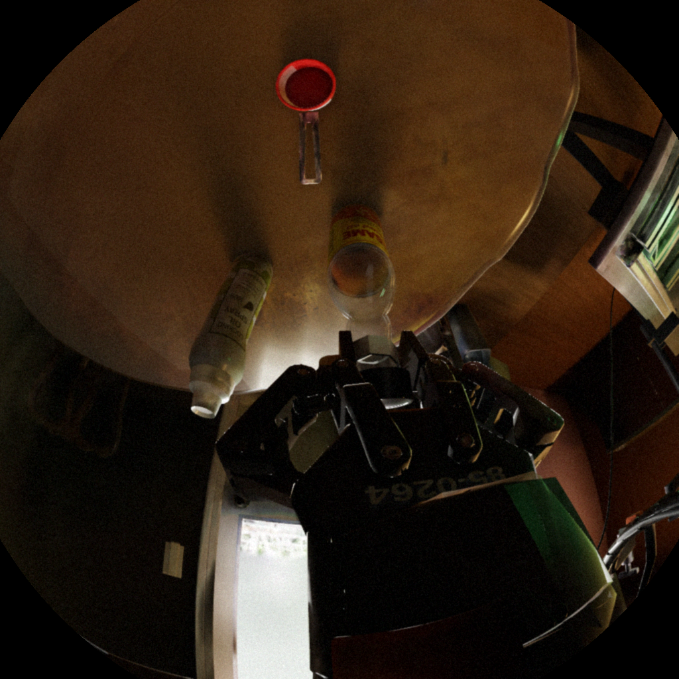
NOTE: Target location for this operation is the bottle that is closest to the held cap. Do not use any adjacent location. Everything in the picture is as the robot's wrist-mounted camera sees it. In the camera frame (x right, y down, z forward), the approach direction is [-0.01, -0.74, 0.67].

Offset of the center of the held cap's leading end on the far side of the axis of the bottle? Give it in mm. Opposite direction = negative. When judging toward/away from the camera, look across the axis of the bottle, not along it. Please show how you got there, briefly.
Leading end at (379, 375), bottle at (374, 368)
Gap along the axis ≈ 5.4 mm
Pushed straight on, it lands at (378, 368)
Its miss has a component of 0.1 px towards the camera
Scale that way ≈ 0.99 px/mm
Offset = 0.1 / 0.99 = 0.1 mm
Final answer: -0.1
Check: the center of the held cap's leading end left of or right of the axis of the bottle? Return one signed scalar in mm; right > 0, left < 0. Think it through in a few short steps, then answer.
Leading end at (379, 375), bottle at (374, 368)
Gap along the axis ≈ 5.4 mm
Pushed straight on, it lands at (378, 368)
Its miss has a component of 4.5 px right
Scale that way ≈ 1.7 px/mm
Offset = 4.5 / 1.7 = 2.6 mm
Final answer: 2.6
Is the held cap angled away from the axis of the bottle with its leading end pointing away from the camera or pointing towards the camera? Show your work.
Leading end at (379, 375)
10 mm back along its center line: (381, 392)
If it were straight, that would be at (381, 390)
The difference has a component of 2.8 px away from the camera
At about 0.91 px/mm, that's 2.8 / 0.91 = 3.1 mm
Its rear end leans asin(3.1 / 10) = 18° that way, so its leading end points towards the camera
Final answer: Towards
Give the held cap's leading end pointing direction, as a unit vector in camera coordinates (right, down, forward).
[-0.04, -0.91, 0.41]
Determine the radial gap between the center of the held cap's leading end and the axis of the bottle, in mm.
2.7 mm
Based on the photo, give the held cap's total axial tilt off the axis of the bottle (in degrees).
18°
